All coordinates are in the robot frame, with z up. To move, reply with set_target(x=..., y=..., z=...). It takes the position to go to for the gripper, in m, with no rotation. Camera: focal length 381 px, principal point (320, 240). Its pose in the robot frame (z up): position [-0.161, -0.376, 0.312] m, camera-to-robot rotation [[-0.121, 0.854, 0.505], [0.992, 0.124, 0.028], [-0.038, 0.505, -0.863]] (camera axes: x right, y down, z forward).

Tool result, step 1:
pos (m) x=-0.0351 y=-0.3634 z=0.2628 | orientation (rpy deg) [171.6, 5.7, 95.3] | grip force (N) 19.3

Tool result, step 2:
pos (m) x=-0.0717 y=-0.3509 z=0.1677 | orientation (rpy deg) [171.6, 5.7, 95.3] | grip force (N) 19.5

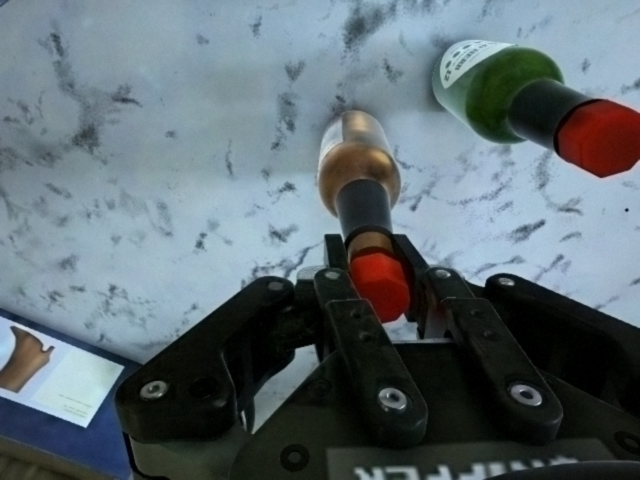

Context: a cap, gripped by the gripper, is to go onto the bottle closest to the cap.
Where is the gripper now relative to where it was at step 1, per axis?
x=-0.0366 y=0.0125 z=-0.0951

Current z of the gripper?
0.1677

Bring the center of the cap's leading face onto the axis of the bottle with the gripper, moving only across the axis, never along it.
set_target(x=-0.0700, y=-0.3493, z=0.1677)
